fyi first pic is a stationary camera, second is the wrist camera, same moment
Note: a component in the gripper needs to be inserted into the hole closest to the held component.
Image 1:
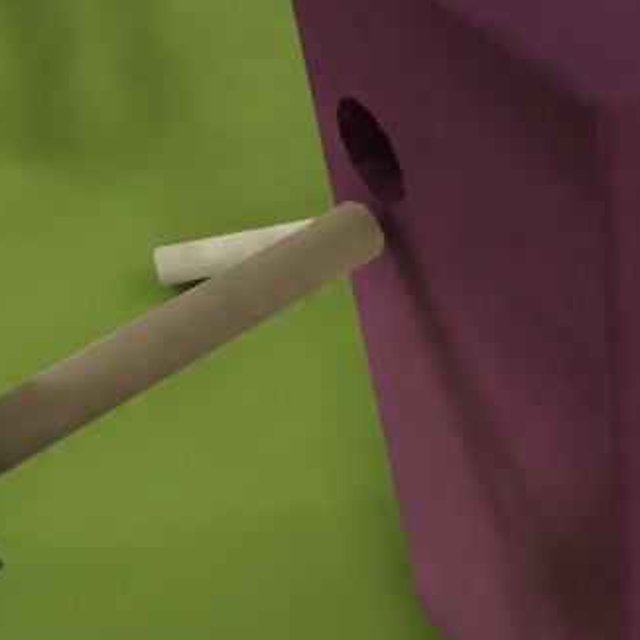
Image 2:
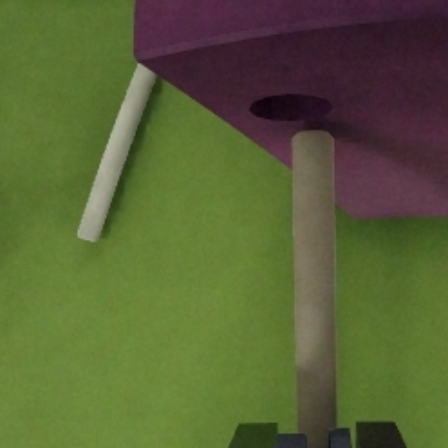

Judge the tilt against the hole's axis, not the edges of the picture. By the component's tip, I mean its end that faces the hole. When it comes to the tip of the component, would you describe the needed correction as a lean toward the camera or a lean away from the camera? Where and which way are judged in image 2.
Away

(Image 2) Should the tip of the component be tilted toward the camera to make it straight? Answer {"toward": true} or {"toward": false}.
{"toward": false}

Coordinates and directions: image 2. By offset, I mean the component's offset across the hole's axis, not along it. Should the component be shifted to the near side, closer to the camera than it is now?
Yes

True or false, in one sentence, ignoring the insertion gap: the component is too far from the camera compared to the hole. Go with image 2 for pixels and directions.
True, it is too far from the camera.

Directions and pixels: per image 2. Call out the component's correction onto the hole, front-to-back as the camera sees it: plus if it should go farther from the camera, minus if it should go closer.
-5 mm

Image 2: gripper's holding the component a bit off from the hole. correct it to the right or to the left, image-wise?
to the left
